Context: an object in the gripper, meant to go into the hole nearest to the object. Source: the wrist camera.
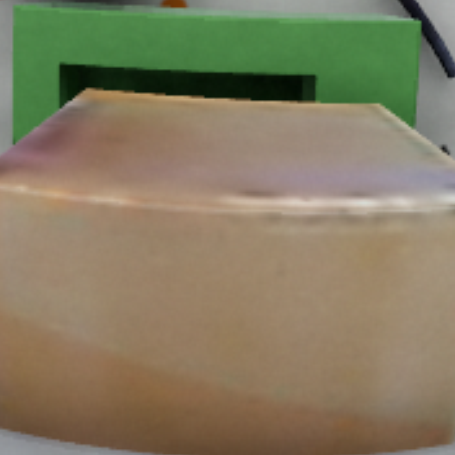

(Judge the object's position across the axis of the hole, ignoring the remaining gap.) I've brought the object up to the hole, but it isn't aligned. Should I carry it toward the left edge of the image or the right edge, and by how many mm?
The left edge, 10.0 mm
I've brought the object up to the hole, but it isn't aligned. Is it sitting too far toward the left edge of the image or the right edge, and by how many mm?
The right edge, 10.0 mm
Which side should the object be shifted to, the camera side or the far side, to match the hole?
The far side, 1.1 mm.
